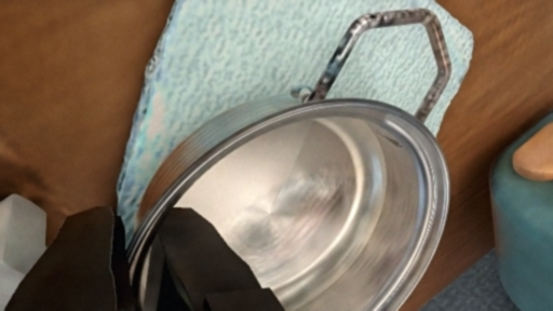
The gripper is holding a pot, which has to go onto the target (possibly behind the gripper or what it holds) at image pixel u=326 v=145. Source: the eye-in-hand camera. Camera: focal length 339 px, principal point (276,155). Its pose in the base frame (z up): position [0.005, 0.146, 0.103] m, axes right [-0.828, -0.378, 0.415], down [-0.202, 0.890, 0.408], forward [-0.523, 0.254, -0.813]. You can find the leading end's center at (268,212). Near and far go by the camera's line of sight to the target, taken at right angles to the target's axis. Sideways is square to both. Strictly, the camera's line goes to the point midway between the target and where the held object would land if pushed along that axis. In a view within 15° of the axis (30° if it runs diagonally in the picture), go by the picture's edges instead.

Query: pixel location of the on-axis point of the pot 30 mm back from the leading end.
(310,271)
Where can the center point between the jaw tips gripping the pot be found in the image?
(134,253)
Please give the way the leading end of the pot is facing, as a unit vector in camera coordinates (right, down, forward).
[-0.41, -0.42, 0.81]
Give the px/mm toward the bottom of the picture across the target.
2.7
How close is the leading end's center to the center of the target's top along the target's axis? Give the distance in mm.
4.9 mm
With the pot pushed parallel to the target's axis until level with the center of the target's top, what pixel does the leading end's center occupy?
(263,205)
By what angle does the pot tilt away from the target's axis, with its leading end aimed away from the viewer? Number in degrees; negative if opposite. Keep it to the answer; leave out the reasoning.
-0.4
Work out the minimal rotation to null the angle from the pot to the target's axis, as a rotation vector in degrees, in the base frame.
[0, 0, 0]
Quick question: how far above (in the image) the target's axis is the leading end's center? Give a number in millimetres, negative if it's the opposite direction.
-32.1
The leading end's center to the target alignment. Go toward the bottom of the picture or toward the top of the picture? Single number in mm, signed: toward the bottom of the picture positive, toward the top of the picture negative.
-32.1
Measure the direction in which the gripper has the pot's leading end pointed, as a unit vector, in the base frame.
[0.00, -0.01, -1.00]
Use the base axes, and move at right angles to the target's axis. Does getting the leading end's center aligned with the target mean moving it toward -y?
Yes
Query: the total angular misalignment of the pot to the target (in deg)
0.5 degrees
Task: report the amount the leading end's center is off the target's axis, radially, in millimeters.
32.1 mm
